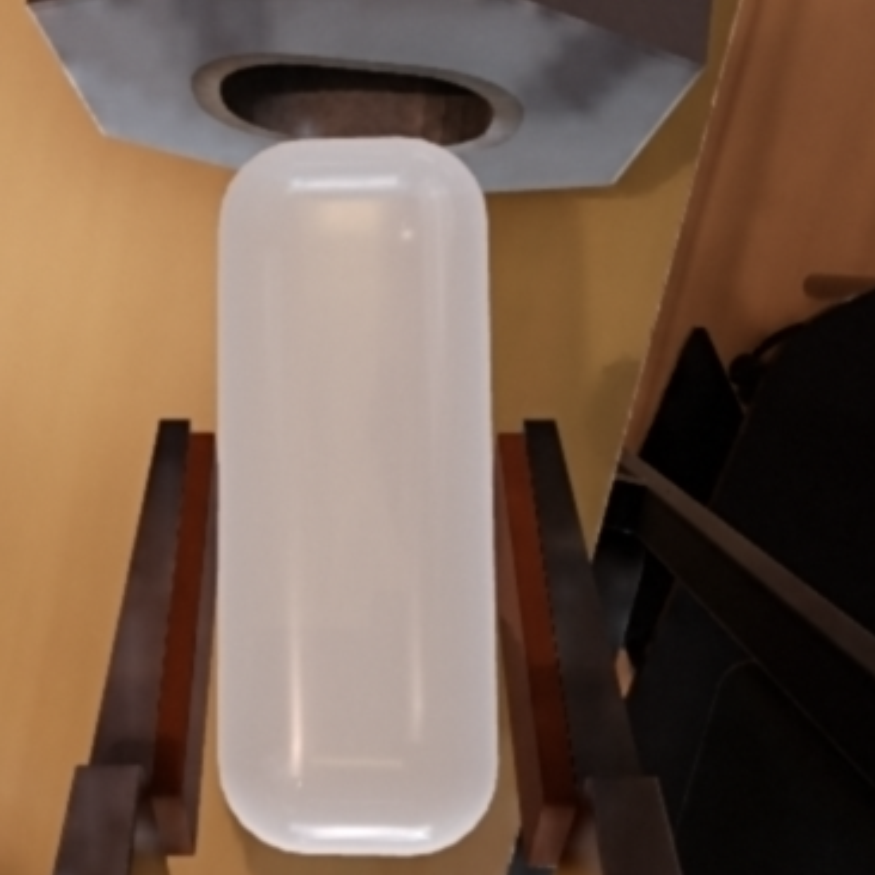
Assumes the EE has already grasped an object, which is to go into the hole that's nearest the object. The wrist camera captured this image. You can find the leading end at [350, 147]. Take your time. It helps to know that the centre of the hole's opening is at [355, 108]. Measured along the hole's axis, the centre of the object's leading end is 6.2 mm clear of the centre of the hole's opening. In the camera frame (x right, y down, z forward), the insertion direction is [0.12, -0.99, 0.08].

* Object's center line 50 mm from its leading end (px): [354, 535]
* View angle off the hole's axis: 70 deg
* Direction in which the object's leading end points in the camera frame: [0.00, -1.00, 0.09]
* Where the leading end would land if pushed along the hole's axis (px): [356, 100]
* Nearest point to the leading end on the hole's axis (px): [349, 154]

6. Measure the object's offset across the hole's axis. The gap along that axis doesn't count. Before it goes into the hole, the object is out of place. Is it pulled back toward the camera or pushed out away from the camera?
Pulled back

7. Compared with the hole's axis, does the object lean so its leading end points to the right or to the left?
Left

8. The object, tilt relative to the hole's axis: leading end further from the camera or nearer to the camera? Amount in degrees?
Further, 1 deg
